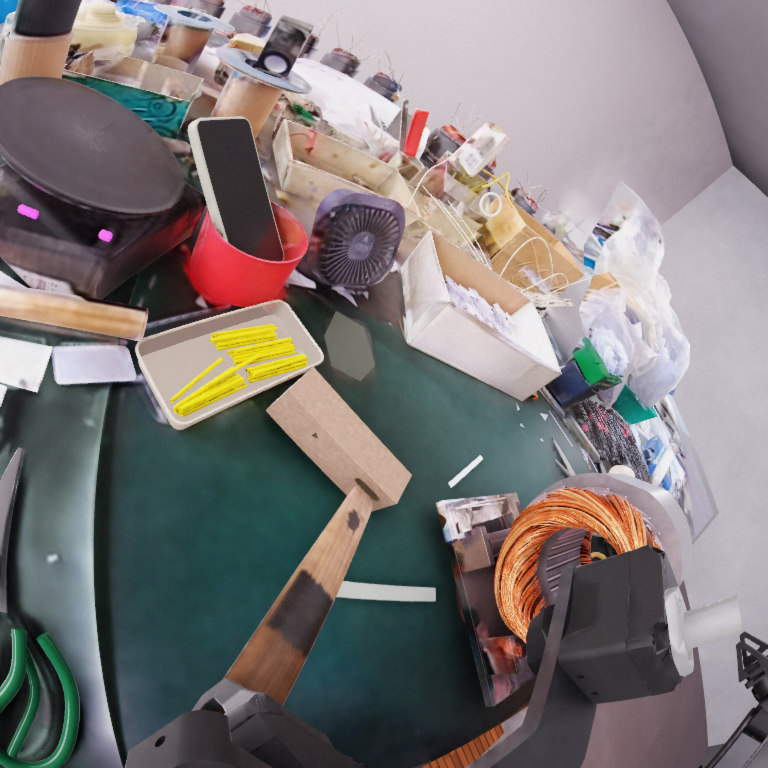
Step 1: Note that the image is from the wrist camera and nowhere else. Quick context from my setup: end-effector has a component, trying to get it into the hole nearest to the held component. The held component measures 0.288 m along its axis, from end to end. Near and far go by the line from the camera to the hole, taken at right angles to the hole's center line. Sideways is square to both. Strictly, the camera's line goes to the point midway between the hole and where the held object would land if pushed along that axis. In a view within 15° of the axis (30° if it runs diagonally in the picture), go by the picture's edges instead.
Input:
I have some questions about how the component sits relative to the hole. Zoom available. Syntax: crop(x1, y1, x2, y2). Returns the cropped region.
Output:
crop(270, 440, 410, 580)
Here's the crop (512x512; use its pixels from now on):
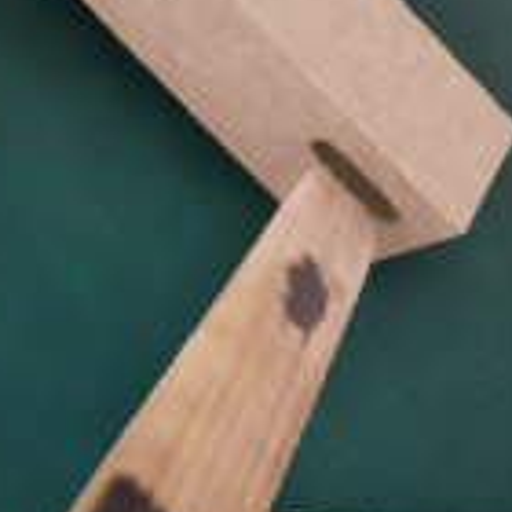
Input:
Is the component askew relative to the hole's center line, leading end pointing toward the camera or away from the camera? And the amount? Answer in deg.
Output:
away, 22.6°
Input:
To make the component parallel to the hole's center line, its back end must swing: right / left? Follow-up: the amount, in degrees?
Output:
left, 1.6°
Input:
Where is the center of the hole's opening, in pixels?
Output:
(356, 182)
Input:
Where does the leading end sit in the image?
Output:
(348, 195)
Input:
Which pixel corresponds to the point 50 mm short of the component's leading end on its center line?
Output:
(277, 328)
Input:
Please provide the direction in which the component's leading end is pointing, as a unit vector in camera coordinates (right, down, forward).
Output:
[0.21, -0.22, 0.95]
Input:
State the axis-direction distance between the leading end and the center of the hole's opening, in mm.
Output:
3.6 mm
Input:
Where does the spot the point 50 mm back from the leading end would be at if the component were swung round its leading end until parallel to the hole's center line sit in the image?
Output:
(236, 379)
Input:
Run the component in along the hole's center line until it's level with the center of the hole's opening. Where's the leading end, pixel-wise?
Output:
(356, 183)
